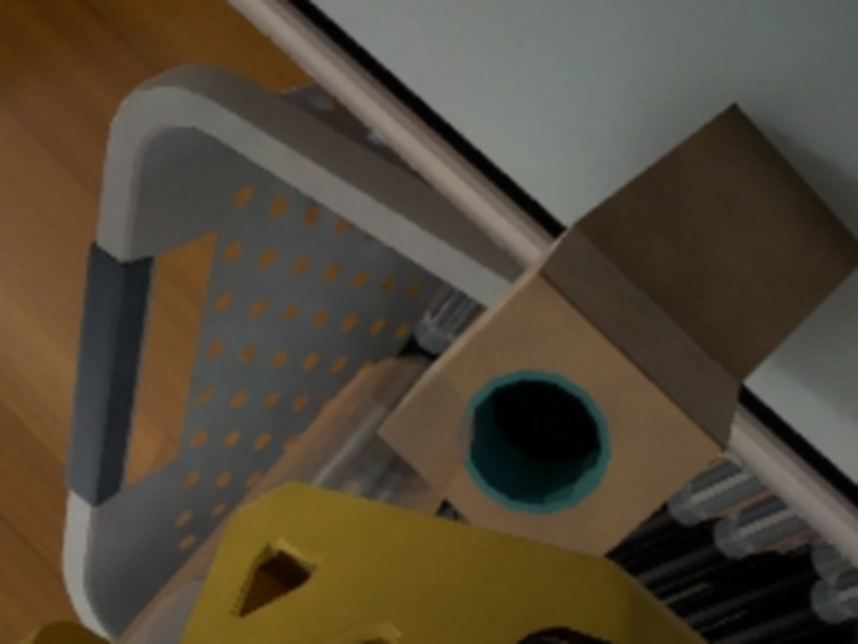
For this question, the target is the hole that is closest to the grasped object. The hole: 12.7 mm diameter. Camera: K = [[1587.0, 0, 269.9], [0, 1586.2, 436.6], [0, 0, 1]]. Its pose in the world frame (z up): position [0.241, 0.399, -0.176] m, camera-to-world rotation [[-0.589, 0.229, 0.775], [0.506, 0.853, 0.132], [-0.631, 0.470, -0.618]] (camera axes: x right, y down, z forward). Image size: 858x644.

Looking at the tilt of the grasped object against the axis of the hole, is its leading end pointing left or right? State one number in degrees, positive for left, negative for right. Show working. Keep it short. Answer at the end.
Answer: Leading end at [411, 416]
10 mm back along its center line: [380, 457]
If it were straight, that would be at [380, 456]
The difference has a component of 0.6 px right
At about 12.43 px/mm, that's 0.6 / 12.43 = 0.0 mm
Its rear end leans asin(0.0 / 10) = 0° that way
Final answer: 0
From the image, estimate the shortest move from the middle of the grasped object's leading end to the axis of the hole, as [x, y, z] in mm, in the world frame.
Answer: [-2.0, 10.7, -1.0]
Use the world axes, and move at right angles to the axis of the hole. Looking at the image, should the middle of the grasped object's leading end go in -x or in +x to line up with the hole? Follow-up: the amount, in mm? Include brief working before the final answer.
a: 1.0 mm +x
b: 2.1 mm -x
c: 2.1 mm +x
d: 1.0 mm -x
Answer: Move right ≈ 7.6 mm, along [-0.77, 0.53, -0.36]
Move down in the image ≈ 7.8 mm, along [0.48, 0.85, 0.23]
x: 7.6 × -0.77 + 7.8 × 0.48 = -2.1 mm
Final answer: b
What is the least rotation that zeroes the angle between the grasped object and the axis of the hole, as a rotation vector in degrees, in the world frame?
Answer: [0, 0, 0]
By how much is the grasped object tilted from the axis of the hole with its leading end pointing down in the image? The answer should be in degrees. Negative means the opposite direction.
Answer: 0
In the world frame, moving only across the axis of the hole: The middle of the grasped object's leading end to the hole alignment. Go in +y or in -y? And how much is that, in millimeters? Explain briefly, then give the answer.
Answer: Move right ≈ 7.6 mm, along [-0.77, 0.53, -0.36]
Move down in the image ≈ 7.8 mm, along [0.48, 0.85, 0.23]
y: 7.6 × 0.53 + 7.8 × 0.85 = 10.7 mm
Final answer: +y, 10.7 mm
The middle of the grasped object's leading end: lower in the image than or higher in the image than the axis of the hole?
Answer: Higher
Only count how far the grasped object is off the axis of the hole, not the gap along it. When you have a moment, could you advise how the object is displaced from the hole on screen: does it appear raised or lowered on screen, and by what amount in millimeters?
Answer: Raised, 7.8 mm
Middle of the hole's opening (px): [533, 443]
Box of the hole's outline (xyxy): [468, 379, 600, 504]
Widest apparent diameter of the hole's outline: 136 px
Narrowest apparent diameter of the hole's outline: 122 px
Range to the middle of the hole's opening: 15.2 cm
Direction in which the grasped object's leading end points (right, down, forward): [0.32, -0.33, 0.89]
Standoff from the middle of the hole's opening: 18.0 mm
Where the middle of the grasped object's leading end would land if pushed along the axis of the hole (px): [457, 356]
